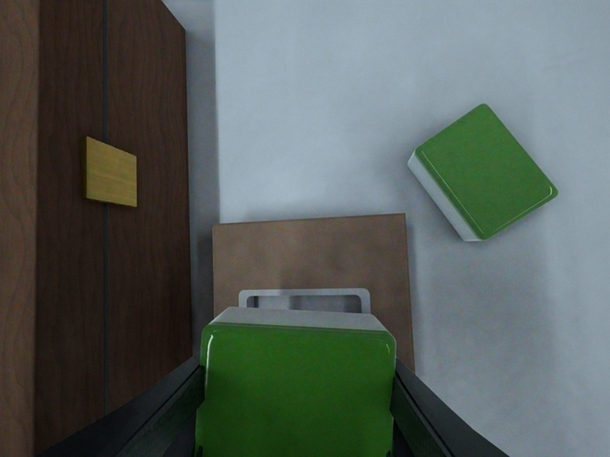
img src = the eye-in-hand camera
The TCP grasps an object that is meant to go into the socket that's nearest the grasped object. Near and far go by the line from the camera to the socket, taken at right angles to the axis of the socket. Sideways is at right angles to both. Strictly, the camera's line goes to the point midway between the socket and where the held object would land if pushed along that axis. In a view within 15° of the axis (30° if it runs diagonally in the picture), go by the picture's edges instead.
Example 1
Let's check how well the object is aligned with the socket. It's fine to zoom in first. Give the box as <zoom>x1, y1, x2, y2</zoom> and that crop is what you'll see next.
<zoom>160, 157, 460, 457</zoom>
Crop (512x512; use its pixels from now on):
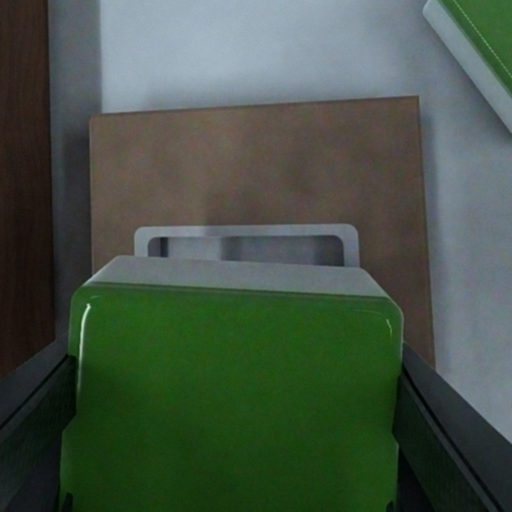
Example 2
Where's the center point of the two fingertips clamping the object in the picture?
(235, 361)
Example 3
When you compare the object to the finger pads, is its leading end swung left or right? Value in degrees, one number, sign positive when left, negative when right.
0.4
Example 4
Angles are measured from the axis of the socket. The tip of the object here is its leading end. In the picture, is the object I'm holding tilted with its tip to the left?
Yes
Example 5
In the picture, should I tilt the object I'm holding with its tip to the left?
No
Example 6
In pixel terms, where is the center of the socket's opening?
(244, 309)
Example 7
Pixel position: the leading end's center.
(235, 352)
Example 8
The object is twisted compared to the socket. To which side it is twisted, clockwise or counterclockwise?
Clockwise
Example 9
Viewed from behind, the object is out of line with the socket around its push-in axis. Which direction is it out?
Clockwise
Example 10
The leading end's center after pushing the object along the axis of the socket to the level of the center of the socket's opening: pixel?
(260, 304)
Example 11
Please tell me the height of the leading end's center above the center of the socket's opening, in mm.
32.9
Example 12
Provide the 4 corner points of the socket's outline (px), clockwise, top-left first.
(147, 237), (342, 234), (350, 389), (151, 380)
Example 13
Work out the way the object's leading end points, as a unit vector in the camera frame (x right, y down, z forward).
[0.00, 0.04, 1.00]
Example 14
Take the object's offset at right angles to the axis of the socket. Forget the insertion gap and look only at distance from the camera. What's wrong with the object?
Too close to the camera.
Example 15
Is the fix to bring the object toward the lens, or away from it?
Away from the lens, 3.5 mm.
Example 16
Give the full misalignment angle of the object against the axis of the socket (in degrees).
10.2
